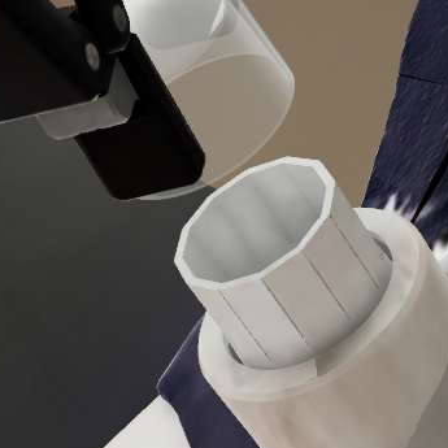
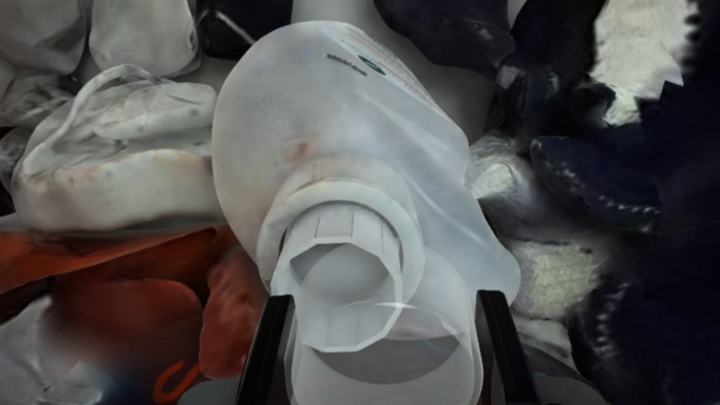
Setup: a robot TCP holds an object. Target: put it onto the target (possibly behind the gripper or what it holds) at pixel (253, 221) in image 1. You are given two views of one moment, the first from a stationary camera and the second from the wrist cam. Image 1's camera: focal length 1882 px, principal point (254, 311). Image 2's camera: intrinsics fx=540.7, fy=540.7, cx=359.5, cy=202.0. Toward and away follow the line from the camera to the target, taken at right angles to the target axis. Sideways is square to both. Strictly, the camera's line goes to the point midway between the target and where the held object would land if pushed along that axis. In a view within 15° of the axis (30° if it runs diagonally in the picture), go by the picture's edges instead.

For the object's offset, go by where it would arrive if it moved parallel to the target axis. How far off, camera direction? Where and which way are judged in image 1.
14.0 mm too far from the camera.

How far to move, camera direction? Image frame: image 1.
14.0 mm toward the camera.

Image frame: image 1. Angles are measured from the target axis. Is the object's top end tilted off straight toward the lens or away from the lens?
Toward the lens, 2 degrees.
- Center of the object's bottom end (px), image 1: (200, 124)
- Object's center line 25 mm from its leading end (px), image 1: (143, 39)
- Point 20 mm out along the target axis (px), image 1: (208, 156)
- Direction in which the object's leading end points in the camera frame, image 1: [0.45, 0.65, 0.61]
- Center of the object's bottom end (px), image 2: (383, 316)
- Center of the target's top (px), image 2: (337, 297)
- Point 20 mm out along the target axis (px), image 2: (333, 335)
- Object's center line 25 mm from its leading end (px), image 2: (383, 381)
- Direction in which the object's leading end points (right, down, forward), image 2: [0.04, -0.38, 0.93]
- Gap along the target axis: 19.4 mm
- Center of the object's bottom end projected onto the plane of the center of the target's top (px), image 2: (381, 280)
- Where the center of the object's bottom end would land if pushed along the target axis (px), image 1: (243, 186)

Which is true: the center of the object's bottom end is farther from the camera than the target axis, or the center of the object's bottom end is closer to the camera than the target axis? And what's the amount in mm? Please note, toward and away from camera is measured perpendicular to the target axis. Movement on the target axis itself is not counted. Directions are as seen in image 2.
Closer, 5.9 mm
